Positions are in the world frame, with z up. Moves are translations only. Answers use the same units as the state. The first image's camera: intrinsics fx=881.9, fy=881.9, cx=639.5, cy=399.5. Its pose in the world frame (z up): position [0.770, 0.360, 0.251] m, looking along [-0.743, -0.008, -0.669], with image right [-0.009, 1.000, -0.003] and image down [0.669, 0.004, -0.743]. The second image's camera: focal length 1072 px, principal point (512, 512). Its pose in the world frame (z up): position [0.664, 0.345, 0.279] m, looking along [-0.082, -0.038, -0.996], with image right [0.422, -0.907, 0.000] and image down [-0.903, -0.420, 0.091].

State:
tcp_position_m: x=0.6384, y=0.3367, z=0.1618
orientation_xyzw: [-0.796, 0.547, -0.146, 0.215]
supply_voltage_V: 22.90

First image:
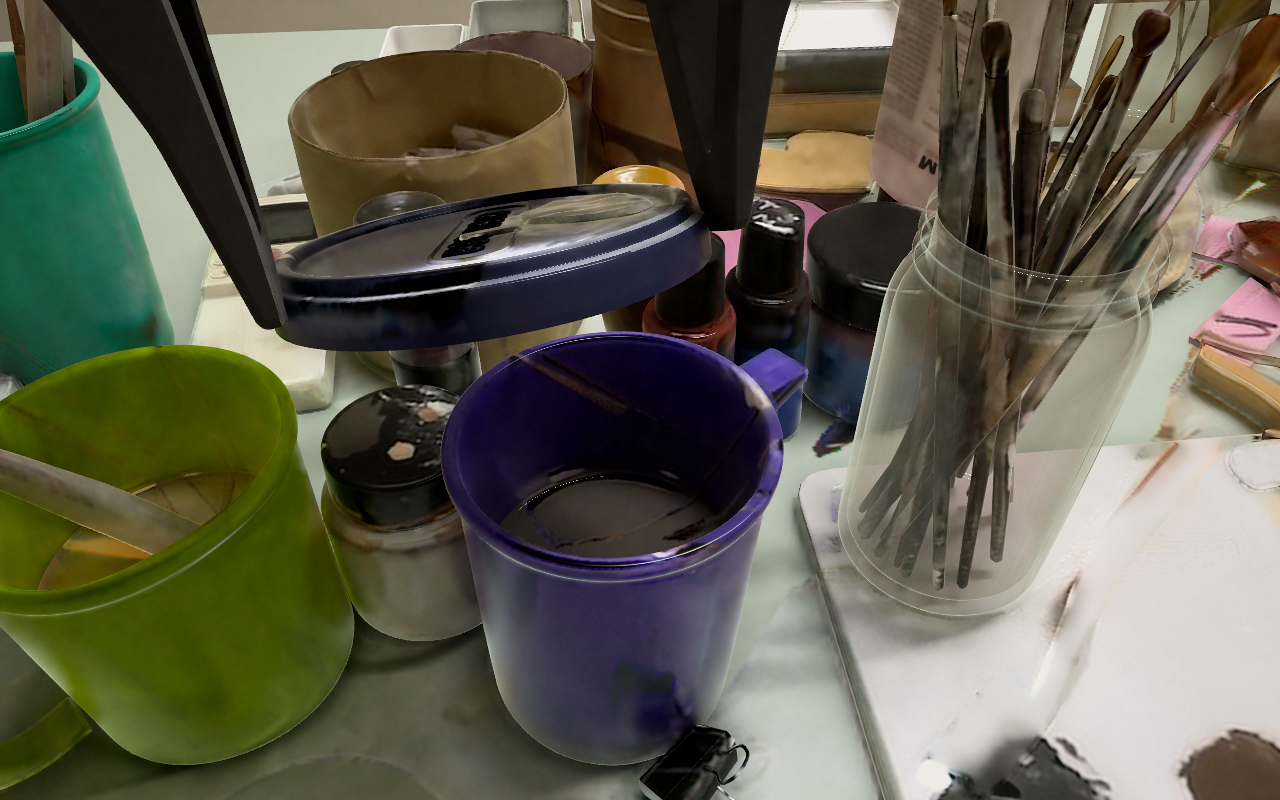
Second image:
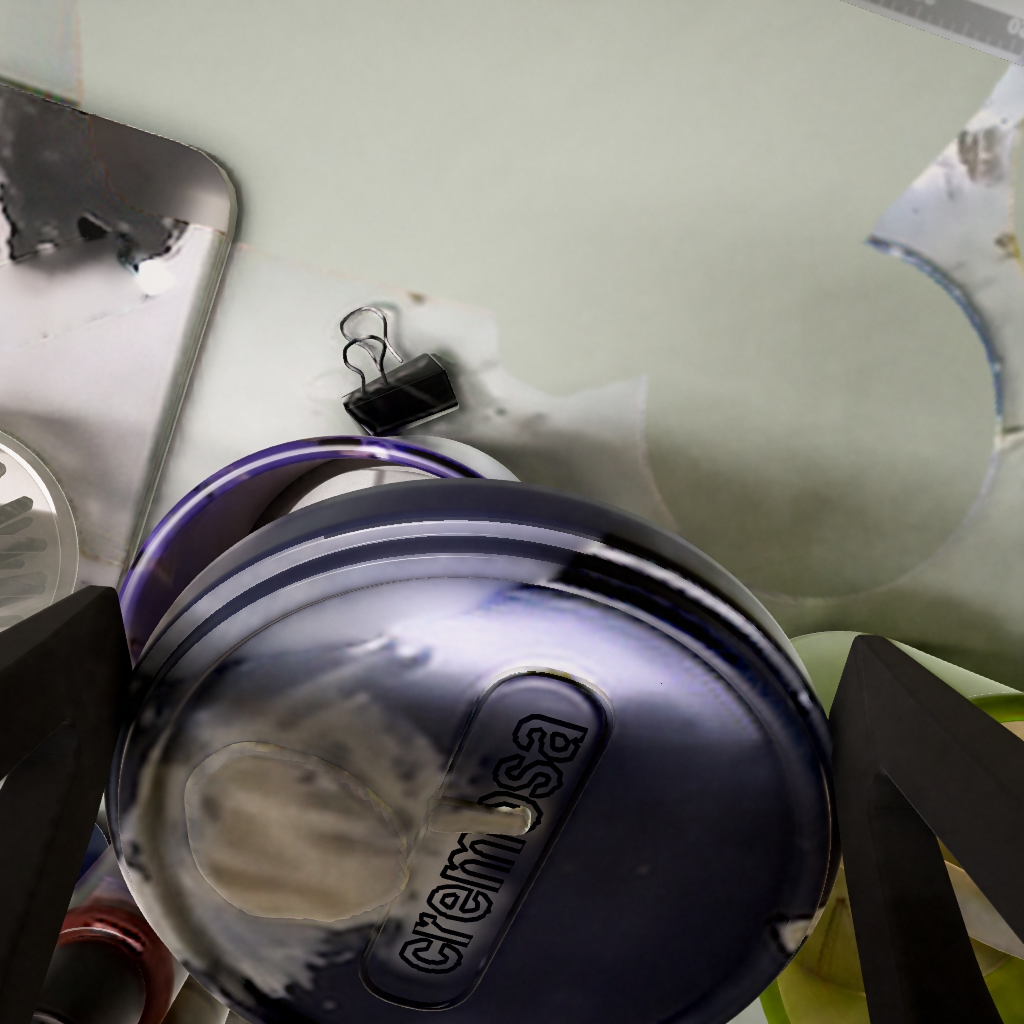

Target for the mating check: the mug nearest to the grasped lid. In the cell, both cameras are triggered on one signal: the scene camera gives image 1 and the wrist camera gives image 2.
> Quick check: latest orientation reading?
[-0.796, 0.547, -0.146, 0.215]
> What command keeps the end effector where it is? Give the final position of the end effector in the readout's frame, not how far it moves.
x=0.6384, y=0.3367, z=0.1618
